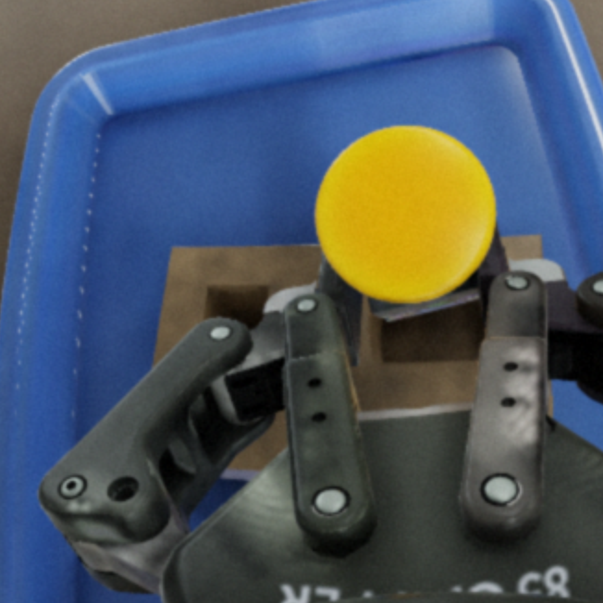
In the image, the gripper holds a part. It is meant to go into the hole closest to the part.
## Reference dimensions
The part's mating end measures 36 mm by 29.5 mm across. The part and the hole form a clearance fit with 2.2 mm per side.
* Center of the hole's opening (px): (427, 314)
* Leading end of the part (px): (428, 266)
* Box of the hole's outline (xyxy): [366, 265, 488, 363]
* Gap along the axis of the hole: 27.5 mm
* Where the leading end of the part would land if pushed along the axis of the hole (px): (436, 297)
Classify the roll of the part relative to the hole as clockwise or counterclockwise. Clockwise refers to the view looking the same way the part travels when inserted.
Counterclockwise
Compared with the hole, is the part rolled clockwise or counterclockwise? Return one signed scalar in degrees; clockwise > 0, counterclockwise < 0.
-13
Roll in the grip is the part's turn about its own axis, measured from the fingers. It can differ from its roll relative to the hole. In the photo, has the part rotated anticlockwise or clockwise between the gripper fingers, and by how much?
It has rotated 8° anticlockwise between the fingers.
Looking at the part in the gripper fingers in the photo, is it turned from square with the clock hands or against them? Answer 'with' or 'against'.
against
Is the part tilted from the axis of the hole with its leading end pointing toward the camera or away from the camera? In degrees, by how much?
15° away
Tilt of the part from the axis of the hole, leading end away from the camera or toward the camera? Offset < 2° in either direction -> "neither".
Away
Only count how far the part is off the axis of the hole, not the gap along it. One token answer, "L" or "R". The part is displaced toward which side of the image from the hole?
R
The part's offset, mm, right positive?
4.4 mm
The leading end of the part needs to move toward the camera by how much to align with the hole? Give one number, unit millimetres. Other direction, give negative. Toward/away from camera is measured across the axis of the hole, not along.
5.0
